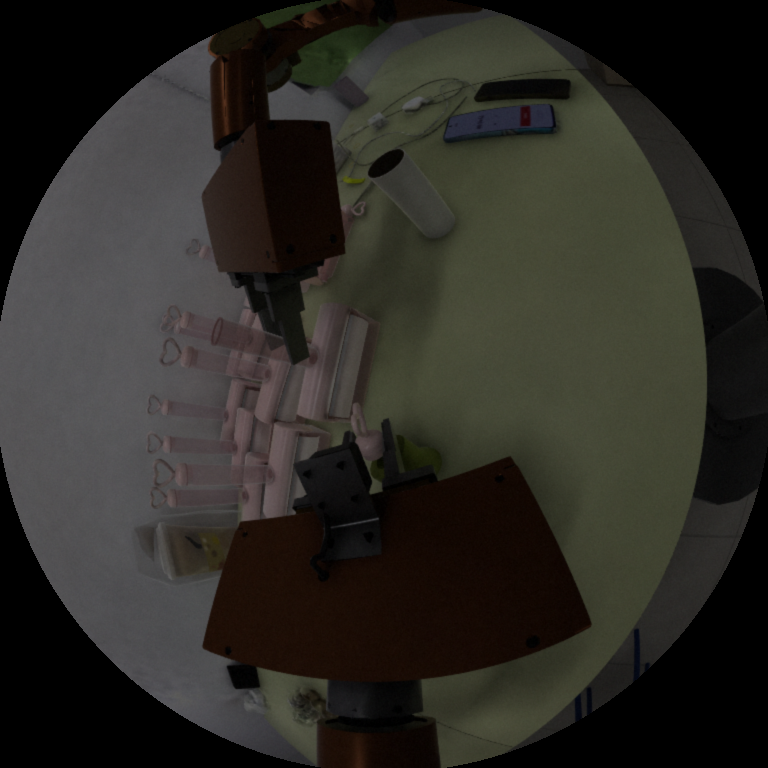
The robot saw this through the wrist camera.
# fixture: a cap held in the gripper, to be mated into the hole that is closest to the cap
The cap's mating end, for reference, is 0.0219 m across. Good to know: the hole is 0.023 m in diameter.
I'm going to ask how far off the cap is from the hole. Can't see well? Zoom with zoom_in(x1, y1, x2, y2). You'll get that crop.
zoom_in(310, 380, 420, 490)
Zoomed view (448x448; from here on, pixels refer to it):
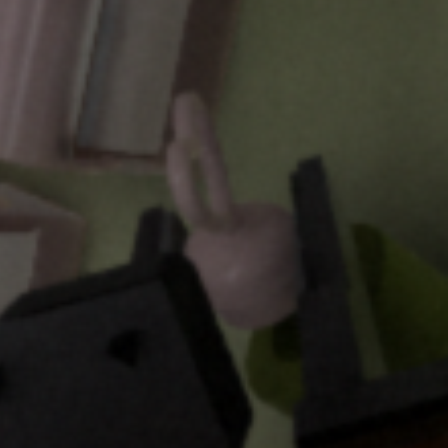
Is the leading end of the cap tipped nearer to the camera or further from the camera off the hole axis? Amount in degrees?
Further, 16.8°
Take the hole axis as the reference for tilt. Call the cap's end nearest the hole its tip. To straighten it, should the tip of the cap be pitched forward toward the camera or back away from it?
The tip should be pitched forward toward the camera.
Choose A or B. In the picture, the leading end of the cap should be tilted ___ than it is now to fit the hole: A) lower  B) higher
B
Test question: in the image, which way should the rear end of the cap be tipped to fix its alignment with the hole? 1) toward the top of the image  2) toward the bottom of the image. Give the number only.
2
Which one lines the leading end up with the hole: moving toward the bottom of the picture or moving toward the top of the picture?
Up
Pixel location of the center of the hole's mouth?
(312, 309)
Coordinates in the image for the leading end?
(264, 292)
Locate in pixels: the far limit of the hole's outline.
(290, 295)
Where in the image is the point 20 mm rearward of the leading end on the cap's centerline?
(222, 211)
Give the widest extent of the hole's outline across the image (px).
121 px
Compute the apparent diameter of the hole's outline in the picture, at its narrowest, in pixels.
55 px
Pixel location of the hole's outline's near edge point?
(337, 325)
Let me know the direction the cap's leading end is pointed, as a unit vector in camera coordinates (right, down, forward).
[0.35, 0.83, 0.43]
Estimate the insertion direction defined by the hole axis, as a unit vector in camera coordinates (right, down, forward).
[0.74, 0.60, 0.30]
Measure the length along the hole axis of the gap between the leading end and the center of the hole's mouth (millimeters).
11.3 mm
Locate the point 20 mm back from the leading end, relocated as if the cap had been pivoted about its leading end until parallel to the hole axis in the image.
(178, 234)
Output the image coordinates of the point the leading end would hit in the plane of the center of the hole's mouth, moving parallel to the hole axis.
(309, 323)
